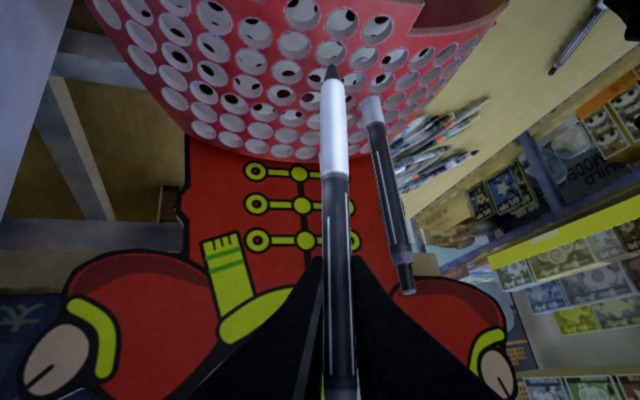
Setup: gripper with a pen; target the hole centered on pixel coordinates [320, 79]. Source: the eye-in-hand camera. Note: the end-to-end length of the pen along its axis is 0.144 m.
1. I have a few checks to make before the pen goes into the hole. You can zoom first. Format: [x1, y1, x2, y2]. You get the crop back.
[290, 0, 420, 130]
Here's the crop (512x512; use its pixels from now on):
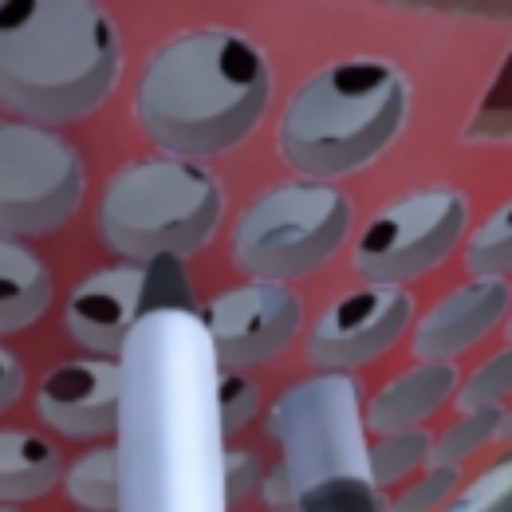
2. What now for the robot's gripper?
Swing the pen's tail end 6° right, pivoting on its leading end. Move the pen 6.0 mm left and 9.2 mm to the far side. Then guide it straight in.
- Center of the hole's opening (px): (121, 312)
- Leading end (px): (165, 260)
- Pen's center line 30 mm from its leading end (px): (170, 472)
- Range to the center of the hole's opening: 17.2 cm
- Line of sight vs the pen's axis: 43°
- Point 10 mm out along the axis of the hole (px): (131, 374)
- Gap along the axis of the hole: 2.9 mm
